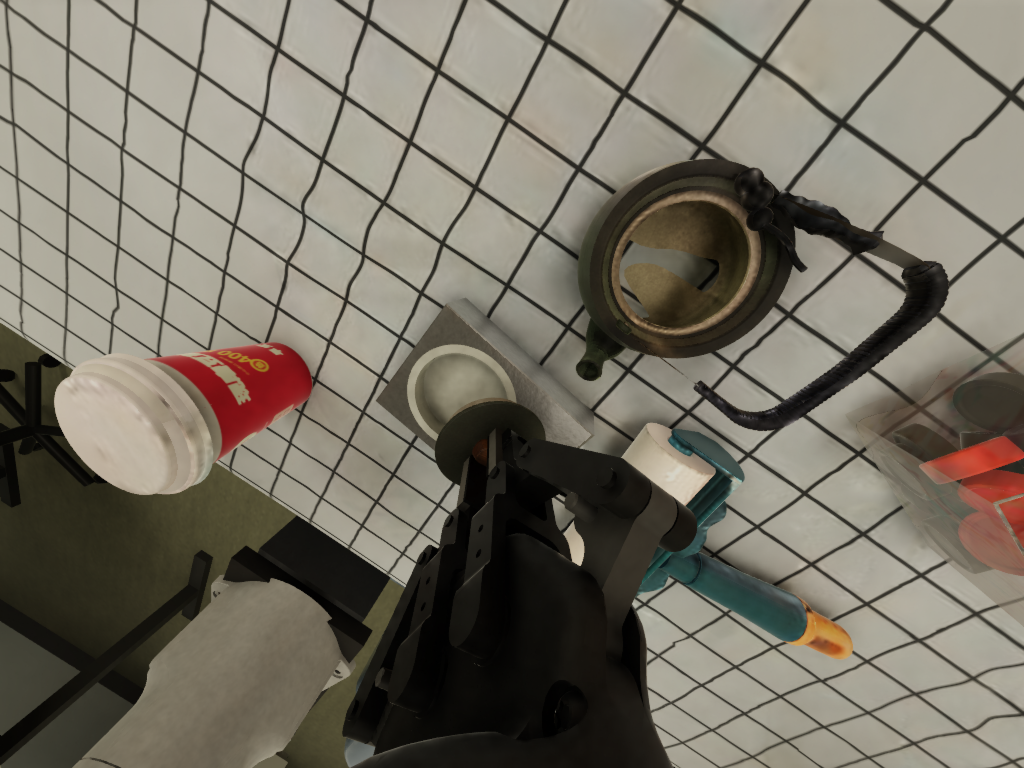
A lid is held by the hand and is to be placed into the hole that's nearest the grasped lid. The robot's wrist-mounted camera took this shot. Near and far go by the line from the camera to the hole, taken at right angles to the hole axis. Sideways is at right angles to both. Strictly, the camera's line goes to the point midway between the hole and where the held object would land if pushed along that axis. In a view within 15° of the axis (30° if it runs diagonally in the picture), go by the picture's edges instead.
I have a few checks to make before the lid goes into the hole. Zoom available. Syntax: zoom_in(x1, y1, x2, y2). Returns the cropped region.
zoom_in(360, 310, 650, 600)
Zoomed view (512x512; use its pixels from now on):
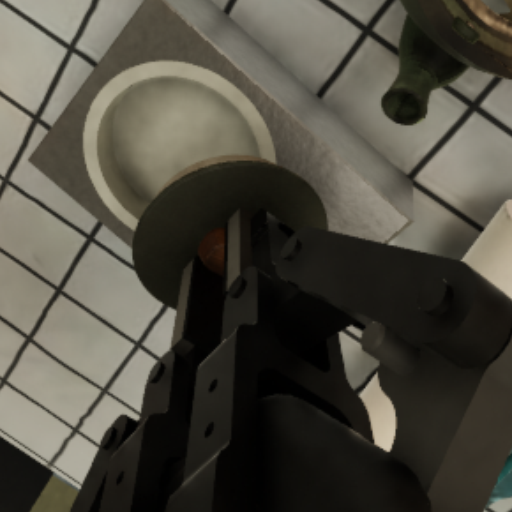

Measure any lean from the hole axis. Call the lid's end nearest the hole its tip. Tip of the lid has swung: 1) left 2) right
1

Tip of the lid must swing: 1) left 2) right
2
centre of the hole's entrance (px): (176, 160)
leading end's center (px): (227, 220)
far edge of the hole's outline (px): (136, 218)
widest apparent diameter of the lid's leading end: 162 px
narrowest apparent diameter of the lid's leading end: 124 px
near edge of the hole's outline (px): (222, 94)
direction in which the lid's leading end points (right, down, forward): [-0.22, -0.50, 0.84]
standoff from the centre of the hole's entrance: 20.4 mm
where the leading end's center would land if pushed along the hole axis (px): (242, 193)
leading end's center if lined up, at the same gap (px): (154, 184)
